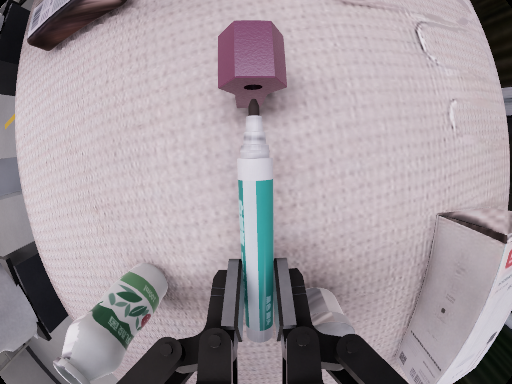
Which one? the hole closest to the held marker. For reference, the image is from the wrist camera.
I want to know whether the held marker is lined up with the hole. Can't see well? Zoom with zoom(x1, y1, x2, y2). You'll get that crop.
zoom(210, 50, 310, 150)
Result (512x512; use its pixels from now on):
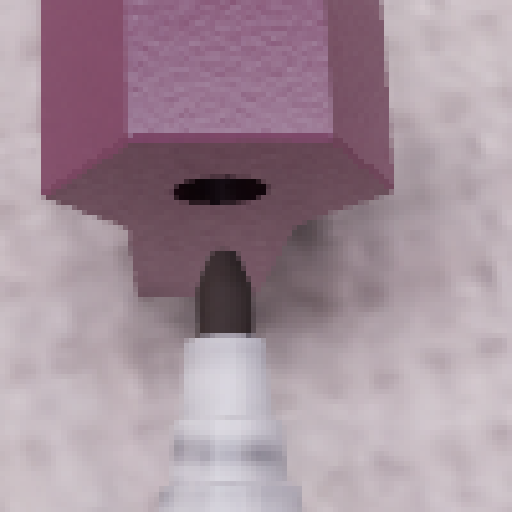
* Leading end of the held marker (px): (223, 250)
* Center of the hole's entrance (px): (219, 191)
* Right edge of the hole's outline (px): (268, 189)
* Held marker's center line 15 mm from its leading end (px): (227, 418)
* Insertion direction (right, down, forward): [-0.04, -0.98, -0.18]
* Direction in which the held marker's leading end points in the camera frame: [-0.03, -0.99, -0.17]
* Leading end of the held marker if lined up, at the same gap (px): (222, 257)
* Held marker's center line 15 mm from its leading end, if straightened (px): (229, 418)
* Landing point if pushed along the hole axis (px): (220, 182)
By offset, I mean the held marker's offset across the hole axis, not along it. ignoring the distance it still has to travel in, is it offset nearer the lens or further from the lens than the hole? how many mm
nearer the lens, 2 mm
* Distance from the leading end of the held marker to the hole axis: 2 mm
